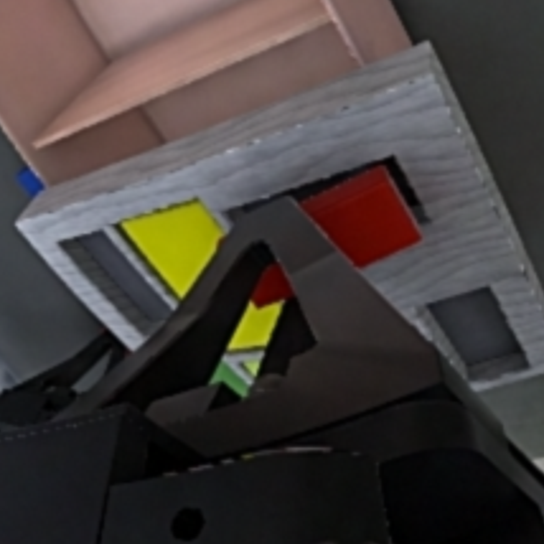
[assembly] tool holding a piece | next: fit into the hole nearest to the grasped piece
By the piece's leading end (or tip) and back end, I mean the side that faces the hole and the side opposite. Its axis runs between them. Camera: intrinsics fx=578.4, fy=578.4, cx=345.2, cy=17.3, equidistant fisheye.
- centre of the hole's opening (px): (323, 219)
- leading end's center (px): (316, 232)
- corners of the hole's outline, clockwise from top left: (220, 211), (392, 154), (431, 223), (266, 270)
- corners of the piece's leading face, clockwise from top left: (216, 237), (383, 162), (418, 222), (259, 291)
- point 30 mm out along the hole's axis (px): (305, 315)
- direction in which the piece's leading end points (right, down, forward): [-0.07, -0.26, 0.96]
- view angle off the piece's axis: 36°
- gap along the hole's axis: 5.2 mm
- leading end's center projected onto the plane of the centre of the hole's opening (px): (319, 217)
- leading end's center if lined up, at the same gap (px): (320, 234)

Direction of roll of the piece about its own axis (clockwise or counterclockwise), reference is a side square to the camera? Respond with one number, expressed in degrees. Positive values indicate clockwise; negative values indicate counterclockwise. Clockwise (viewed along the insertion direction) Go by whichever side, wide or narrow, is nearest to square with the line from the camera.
-27

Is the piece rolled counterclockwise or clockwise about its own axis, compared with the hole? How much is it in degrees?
1° counterclockwise

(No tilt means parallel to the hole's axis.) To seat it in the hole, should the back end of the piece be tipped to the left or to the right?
left

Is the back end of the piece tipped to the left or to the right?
right

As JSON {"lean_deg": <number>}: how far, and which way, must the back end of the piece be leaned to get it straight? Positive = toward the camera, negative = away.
{"lean_deg": -9}

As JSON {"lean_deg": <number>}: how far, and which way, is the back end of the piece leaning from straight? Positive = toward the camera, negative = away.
{"lean_deg": 9}
